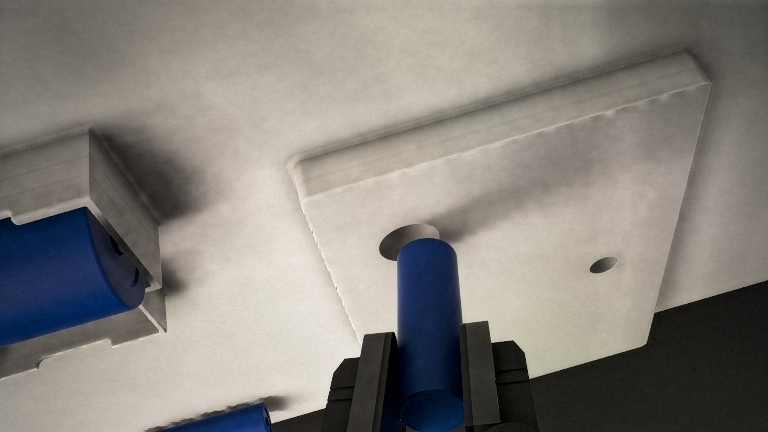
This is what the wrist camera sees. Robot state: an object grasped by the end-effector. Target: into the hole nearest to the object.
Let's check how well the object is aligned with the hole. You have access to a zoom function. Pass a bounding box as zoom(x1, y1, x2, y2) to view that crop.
zoom(280, 82, 630, 432)
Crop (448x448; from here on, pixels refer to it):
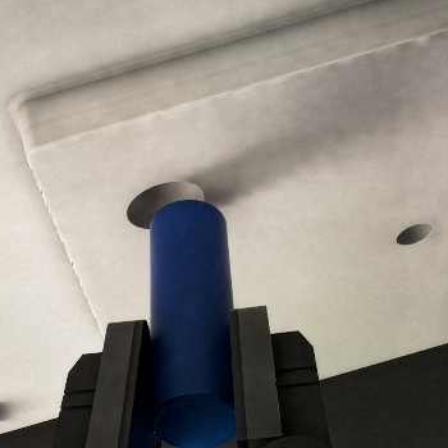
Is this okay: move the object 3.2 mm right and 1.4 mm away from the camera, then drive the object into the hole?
No. That move goes the wrong way. Swing the object's back end 10.5 deg right and 15.1 deg away from the camera, pivoting on its leading end. Move the object 3.2 mm left and 1.4 mm away from the camera. Then guide it straight in.
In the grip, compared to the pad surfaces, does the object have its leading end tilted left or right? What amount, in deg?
left, 0.4 deg
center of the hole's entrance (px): (165, 206)
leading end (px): (188, 226)
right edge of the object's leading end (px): (226, 219)
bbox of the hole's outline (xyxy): [127, 182, 203, 229]
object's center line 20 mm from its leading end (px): (191, 298)
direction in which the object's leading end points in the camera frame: [0.01, -0.65, 0.76]
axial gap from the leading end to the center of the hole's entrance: 7.3 mm
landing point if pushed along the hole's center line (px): (179, 198)
